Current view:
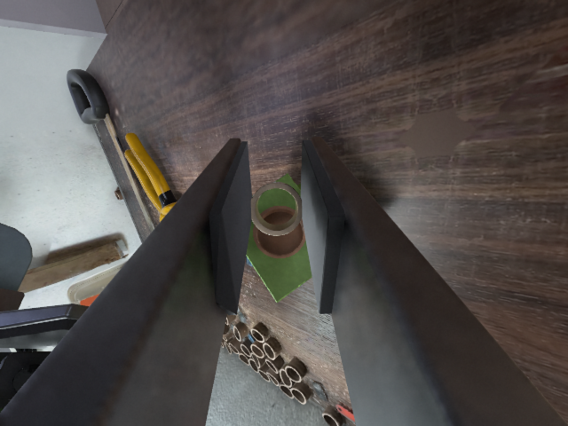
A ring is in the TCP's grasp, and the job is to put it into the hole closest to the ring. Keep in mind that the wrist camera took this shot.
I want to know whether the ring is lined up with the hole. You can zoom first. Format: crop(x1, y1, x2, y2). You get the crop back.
crop(220, 170, 350, 300)
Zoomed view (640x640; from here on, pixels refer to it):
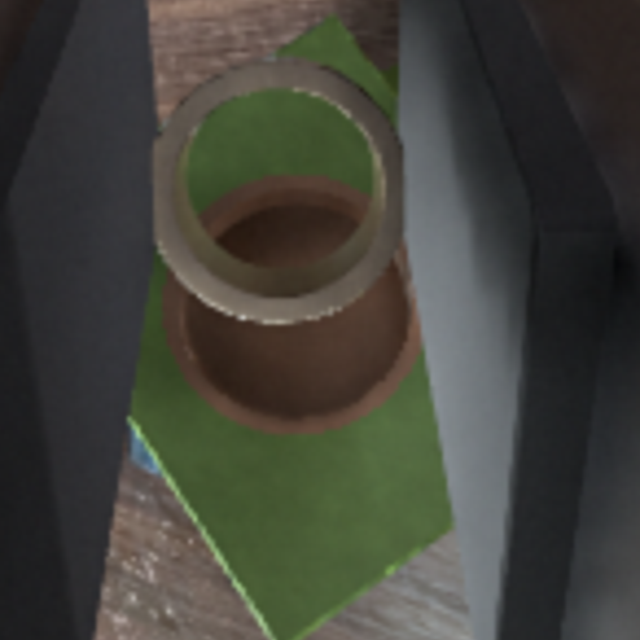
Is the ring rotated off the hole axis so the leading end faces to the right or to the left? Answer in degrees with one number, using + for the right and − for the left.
-1
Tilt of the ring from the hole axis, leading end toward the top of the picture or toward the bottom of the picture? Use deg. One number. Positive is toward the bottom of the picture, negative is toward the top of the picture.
-24
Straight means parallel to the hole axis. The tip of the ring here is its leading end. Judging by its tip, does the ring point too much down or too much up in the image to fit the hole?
up
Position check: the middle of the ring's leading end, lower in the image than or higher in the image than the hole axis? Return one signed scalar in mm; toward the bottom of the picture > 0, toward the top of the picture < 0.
-4.8
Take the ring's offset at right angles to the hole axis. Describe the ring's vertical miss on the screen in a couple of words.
Too far up
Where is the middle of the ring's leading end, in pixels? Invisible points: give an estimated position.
(280, 176)
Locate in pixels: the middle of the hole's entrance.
(295, 300)
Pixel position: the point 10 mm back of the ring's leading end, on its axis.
(278, 192)
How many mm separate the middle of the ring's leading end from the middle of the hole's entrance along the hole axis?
Can't tell exactly from nearly end-on: about 25 to 40 mm. A side view would settle it.
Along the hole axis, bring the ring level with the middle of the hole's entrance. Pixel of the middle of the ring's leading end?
(291, 258)
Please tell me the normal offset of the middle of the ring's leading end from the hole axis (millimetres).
4.8 mm
